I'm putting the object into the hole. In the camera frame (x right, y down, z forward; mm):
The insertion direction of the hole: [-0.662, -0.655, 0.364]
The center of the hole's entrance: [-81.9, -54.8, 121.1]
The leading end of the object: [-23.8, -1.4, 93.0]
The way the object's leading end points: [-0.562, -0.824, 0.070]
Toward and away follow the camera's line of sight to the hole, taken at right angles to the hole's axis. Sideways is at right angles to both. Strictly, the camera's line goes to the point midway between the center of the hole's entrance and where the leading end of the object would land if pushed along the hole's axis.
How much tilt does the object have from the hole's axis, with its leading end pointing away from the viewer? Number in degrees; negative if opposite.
-19

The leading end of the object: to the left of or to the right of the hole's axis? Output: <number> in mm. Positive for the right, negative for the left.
3.3

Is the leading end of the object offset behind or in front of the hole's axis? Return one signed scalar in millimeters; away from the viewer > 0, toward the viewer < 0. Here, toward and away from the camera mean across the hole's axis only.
1.8
